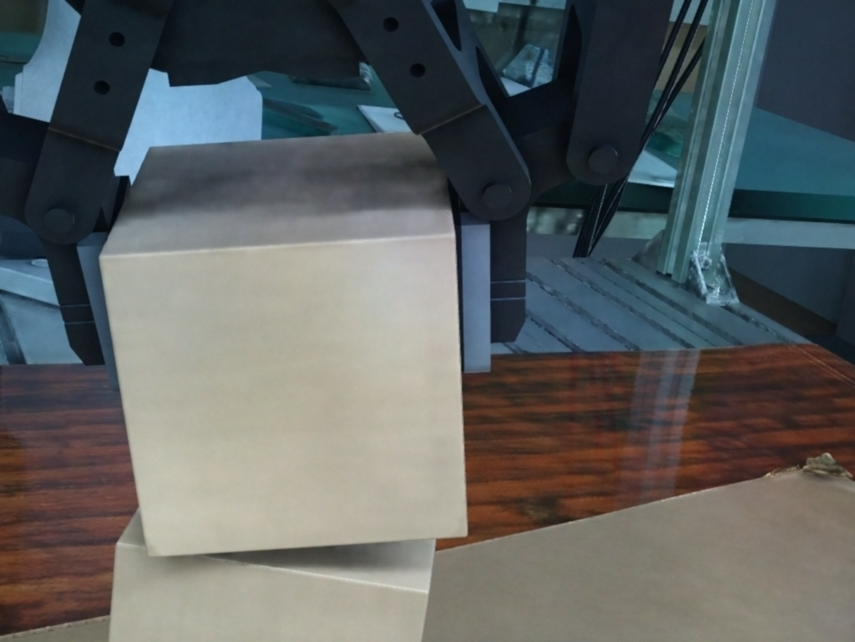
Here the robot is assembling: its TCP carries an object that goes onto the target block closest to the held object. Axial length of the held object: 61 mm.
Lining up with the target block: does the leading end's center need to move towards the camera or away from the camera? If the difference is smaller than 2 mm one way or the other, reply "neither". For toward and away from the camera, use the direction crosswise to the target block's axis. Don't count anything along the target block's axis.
Away

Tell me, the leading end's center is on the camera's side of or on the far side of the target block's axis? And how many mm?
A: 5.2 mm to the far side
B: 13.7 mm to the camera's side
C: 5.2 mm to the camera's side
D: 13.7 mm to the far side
C

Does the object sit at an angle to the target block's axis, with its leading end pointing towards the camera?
No

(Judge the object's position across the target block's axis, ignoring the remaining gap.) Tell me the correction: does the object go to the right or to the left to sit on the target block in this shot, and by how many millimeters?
To the left, 2.7 millimeters

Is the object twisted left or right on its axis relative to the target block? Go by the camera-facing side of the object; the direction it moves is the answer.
Right

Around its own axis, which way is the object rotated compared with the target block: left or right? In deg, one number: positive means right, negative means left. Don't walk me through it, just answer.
6
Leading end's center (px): (313, 466)
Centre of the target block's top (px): (295, 501)
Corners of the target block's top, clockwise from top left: (185, 425), (446, 466), (430, 593), (113, 543)
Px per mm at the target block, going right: 4.8
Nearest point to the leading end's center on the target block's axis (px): (301, 454)
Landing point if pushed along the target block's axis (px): (307, 513)
